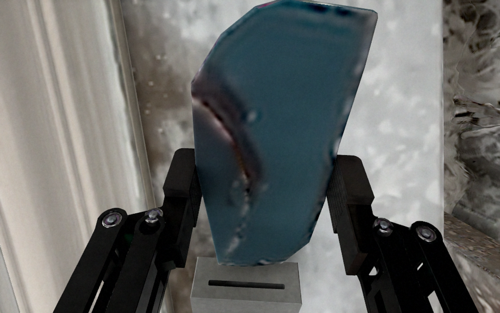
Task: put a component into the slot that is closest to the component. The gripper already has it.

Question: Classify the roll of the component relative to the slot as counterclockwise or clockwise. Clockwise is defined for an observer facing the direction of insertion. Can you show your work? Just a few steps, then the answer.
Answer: Across its leading end, its midline runs from (234, 266) to (281, 263)
Matched to the slot, that would run from (234, 263) to (281, 266)
So it's rolled about 7° counterclockwise
Answer: Counterclockwise

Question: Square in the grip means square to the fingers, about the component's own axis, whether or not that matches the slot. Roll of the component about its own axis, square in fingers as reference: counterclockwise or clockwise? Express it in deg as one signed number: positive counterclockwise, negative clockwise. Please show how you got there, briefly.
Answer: Across its leading end, its midline runs from (234, 266) to (281, 263)
Square in the fingers, that would run from (234, 263) to (281, 266)
So it's rolled about 7° counterclockwise
Answer: +7

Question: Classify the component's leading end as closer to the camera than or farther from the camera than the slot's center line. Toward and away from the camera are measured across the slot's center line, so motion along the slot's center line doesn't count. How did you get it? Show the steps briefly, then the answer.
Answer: Leading end at (258, 264), slot at (246, 284)
Gap along the axis ≈ 29.7 mm
Pushed straight in, it lands at (253, 294)
Its miss has a component of 8.1 px closer to the camera
Scale that way ≈ 1.87 px/mm
Offset = 8.1 / 1.87 = 4.3 mm
Answer: Closer

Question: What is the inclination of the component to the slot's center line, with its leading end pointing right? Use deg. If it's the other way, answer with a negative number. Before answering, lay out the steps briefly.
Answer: Leading end at (258, 264)
50 mm back along its center line: (269, 190)
If it were straight, that would be at (269, 190)
The difference has a component of 0.5 px right
At about 2.88 px/mm, that's 0.5 / 2.88 = 0.2 mm
Its tail end leans asin(0.2 / 50) = 0° that way
Answer: 0

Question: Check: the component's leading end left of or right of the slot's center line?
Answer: Right

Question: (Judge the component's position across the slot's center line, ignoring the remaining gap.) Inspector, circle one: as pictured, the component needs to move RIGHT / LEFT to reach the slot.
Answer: Left
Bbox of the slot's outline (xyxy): [208, 280, 284, 289]
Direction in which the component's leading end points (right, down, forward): [-0.06, 0.76, 0.65]
